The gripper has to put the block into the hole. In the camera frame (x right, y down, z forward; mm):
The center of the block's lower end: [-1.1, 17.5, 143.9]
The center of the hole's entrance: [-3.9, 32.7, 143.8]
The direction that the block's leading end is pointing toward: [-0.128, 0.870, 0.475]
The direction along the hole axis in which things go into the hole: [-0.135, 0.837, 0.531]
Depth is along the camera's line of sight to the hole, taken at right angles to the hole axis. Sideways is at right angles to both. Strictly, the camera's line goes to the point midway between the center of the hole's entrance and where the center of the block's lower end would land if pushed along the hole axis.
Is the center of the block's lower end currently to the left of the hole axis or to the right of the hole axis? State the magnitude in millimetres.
right, 0.3 mm
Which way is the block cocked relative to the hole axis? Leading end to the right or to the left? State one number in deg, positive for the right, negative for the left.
0.8
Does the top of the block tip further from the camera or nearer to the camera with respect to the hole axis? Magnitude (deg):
further, 3.7°
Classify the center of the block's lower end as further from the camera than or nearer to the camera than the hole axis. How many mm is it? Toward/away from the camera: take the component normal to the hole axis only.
further, 8.4 mm
